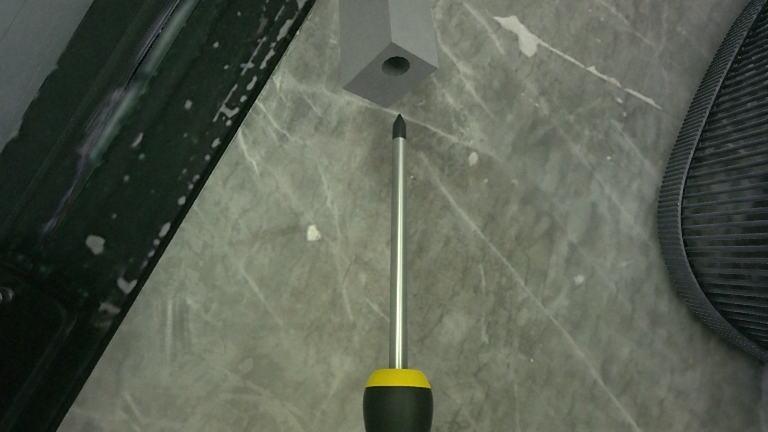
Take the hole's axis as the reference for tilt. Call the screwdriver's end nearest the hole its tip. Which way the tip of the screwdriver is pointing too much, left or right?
It points too much to the right.
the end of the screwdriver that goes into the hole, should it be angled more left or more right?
left
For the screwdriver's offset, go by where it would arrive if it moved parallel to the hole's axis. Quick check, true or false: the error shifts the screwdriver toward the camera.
False
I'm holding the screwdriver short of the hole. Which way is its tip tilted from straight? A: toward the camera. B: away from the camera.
B
